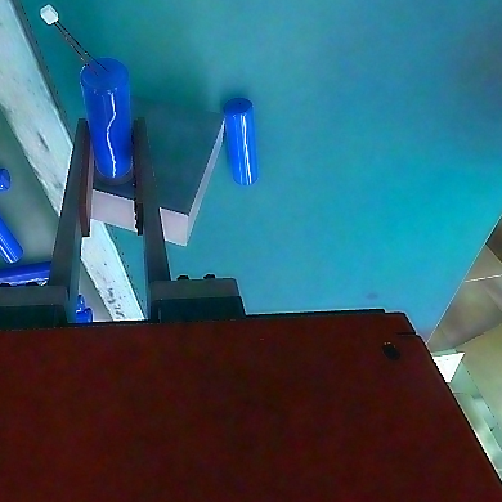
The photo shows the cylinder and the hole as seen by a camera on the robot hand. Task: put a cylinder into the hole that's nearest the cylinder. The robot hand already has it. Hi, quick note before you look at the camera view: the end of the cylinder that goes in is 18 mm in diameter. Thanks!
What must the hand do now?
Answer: Swing the cylinder's rear end 16 degrees to the far side, pivoting on its leading end. Then guide it straight in.
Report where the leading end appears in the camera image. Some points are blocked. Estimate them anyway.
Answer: (114, 163)
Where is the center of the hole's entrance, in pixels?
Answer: (115, 170)
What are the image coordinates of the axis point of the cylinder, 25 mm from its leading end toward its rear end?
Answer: (110, 135)
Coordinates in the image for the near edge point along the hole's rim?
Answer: (117, 185)
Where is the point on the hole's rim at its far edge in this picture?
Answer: (114, 156)
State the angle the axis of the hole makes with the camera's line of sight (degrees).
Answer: 44
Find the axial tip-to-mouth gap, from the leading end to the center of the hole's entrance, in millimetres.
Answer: 5
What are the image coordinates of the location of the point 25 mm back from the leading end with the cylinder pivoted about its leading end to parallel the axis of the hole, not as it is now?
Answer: (110, 124)
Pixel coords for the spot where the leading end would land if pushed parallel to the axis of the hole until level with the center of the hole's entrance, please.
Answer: (114, 170)
